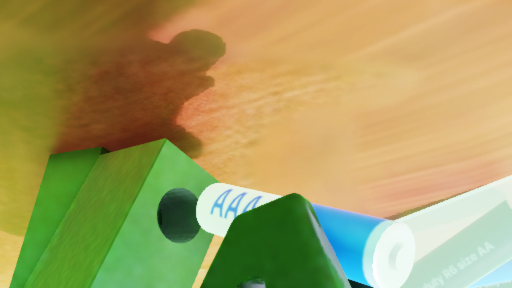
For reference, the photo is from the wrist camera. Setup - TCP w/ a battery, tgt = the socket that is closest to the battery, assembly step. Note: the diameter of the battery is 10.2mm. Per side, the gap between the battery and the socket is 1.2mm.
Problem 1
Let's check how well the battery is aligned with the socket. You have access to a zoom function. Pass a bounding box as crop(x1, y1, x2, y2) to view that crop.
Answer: crop(100, 108, 280, 288)
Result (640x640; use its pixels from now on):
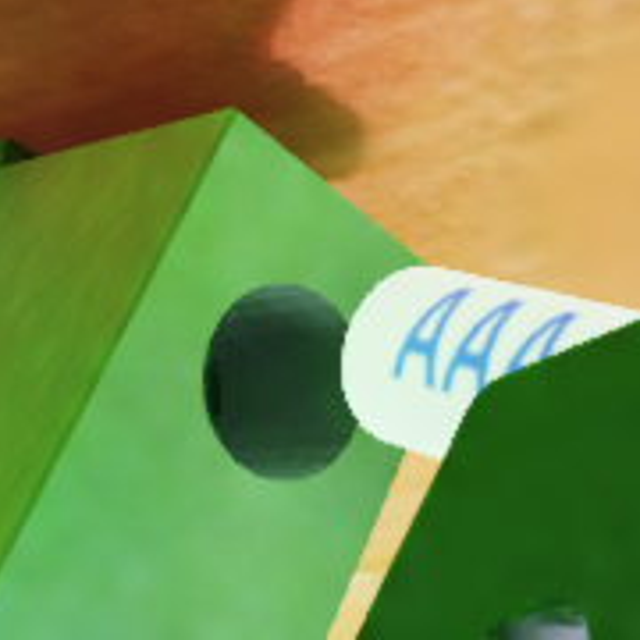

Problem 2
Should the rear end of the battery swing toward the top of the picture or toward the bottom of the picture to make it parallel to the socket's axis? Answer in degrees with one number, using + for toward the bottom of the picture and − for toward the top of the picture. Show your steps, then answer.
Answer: Leading end at [411, 354]
10 mm back along its center line: [522, 385]
If it were straight, that would be at [530, 341]
The difference has a component of 42.2 px toward the bottom of the picture
At about 18.78 px/mm, that's 42.2 / 18.78 = 2.2 mm
Its rear end leans asin(2.2 / 10) = 13° that way, so its leading end points toward the top of the picture
Answer: -13

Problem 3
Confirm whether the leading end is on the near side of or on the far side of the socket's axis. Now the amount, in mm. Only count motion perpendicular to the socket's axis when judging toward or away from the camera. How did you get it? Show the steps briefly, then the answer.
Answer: Leading end at [411, 354], socket at [286, 381]
Gap along the axis ≈ 17.8 mm
Pushed straight in, it lands at [231, 372]
Its miss has a component of 54.1 px to the near side
Scale that way ≈ 12.87 px/mm
Offset = 54.1 / 12.87 = 4.2 mm
Answer: 4.2 mm to the near side

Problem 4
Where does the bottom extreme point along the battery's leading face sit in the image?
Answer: [407, 443]

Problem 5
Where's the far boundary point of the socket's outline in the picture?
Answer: [363, 373]

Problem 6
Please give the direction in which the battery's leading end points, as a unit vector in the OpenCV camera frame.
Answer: [-0.65, -0.08, 0.76]

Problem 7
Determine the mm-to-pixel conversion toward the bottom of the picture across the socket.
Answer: 15.6

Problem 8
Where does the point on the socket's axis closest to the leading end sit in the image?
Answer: [467, 364]

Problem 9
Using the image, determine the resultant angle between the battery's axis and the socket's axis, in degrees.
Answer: 13
